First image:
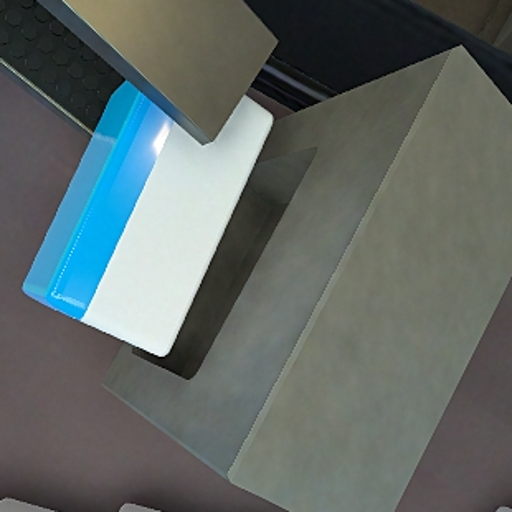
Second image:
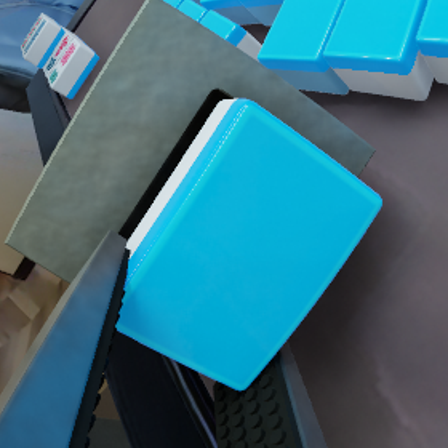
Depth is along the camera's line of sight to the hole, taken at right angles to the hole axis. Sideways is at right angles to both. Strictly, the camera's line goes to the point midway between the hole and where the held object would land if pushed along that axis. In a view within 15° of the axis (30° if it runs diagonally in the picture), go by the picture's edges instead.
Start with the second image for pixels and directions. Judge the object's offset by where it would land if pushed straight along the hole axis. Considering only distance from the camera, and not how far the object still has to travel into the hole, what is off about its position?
It is too far from the camera
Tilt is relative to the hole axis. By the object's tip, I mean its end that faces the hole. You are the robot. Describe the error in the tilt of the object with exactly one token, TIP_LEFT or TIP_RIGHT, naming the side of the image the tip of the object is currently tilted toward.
TIP_LEFT
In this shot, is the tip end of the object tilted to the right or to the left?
It's tilted to the left.
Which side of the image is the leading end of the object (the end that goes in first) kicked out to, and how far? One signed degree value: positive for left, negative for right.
4.6°
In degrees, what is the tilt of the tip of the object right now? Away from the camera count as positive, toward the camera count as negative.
+2.4°
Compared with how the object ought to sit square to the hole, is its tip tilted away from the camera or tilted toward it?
Away from the camera
